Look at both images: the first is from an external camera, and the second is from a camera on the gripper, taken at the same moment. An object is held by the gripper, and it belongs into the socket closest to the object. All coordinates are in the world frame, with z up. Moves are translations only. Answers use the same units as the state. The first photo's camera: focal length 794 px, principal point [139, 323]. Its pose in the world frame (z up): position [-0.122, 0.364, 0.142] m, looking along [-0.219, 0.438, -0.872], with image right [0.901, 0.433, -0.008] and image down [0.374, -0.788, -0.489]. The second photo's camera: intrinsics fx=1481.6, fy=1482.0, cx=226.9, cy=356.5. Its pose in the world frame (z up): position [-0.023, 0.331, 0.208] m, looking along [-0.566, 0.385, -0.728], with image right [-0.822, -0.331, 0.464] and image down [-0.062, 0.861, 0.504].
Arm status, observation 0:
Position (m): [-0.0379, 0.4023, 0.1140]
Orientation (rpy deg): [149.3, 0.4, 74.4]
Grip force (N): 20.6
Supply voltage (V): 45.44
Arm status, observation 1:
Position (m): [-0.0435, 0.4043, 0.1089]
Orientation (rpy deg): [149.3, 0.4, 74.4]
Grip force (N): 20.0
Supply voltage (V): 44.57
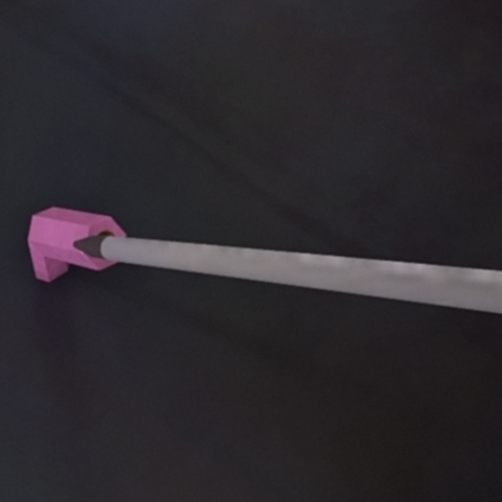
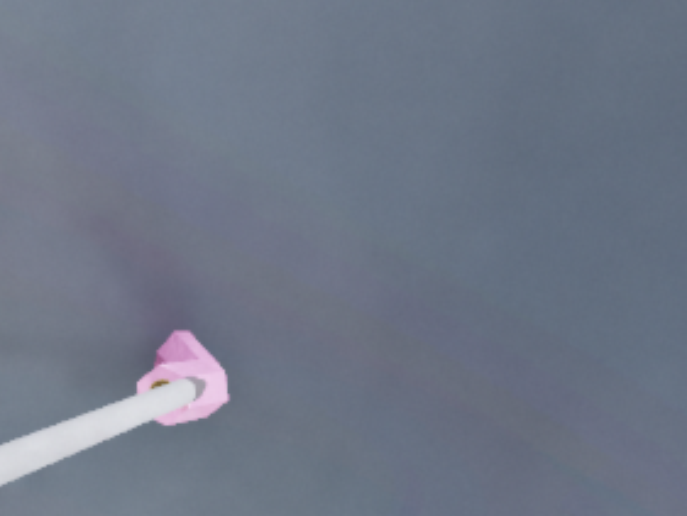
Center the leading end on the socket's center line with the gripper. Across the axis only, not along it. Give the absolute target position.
[-0.0383, 0.4102, 0.1041]
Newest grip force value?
20.0 N
